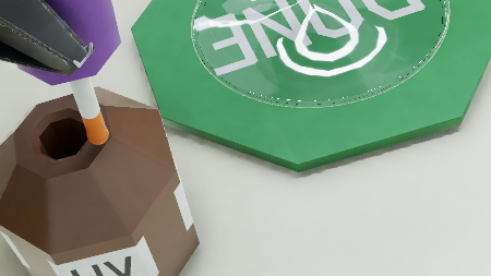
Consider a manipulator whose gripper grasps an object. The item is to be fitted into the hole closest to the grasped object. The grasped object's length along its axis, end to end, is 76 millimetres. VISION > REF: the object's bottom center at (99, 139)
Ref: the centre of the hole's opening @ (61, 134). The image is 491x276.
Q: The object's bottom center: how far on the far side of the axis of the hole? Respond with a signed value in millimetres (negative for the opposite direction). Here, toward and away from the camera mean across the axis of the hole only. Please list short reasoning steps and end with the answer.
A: Bottom at (99, 139), hole at (61, 134)
Gap along the axis ≈ 2.1 mm
Pushed straight in, it lands at (101, 144)
Its miss has a component of 26.2 px towards the camera
Scale that way ≈ 3.51 px/mm
Offset = 26.2 / 3.51 = 7.5 mm
Final answer: -7.5
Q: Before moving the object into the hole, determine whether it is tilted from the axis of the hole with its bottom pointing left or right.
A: Left
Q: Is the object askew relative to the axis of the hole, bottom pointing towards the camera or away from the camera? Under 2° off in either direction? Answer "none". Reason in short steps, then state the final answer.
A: Bottom at (99, 139)
30 mm back along its center line: (72, 59)
If it were straight, that would be at (58, 44)
The difference has a component of 18.0 px towards the camera
At about 3.78 px/mm, that's 18.0 / 3.78 = 4.8 mm
Its tail end leans asin(4.8 / 30) = 9° that way, so its bottom points away from the camera
Final answer: Away
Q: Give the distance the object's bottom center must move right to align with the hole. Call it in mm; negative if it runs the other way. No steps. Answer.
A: -7.2
